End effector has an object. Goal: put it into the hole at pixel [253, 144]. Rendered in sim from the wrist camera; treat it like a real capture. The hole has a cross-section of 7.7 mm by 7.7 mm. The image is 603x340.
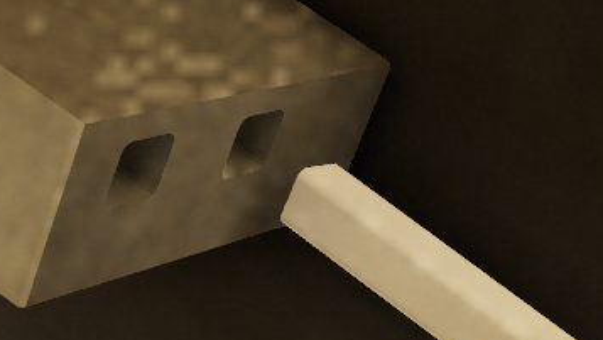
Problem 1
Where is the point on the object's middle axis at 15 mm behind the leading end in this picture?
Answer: (411, 268)

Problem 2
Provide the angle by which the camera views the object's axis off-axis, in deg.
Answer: 61 degrees

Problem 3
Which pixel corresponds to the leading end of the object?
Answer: (309, 192)

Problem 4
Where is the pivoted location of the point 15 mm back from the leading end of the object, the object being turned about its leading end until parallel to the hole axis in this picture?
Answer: (417, 266)

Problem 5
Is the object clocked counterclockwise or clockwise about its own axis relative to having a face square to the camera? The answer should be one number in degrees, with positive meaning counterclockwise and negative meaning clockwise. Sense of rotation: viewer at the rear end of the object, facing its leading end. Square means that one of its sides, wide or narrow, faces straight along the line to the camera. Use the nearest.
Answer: 27

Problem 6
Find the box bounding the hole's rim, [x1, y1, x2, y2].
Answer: [219, 108, 286, 180]

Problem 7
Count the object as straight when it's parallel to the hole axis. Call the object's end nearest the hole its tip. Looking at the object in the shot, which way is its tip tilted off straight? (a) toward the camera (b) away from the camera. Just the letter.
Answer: b

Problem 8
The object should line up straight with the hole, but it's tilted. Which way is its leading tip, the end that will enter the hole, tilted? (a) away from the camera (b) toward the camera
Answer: a

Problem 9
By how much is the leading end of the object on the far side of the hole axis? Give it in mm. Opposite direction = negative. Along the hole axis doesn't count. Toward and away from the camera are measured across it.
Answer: 6.4

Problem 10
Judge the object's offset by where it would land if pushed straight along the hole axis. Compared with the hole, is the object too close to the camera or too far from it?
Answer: Too far

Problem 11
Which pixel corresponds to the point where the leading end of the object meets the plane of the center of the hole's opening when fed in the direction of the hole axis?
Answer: (270, 166)

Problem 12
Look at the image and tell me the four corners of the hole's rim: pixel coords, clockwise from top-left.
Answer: (242, 117), (286, 108), (263, 169), (219, 180)

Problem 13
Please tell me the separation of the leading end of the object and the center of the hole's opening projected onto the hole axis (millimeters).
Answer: 5.5 mm

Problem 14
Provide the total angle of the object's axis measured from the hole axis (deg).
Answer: 5 degrees
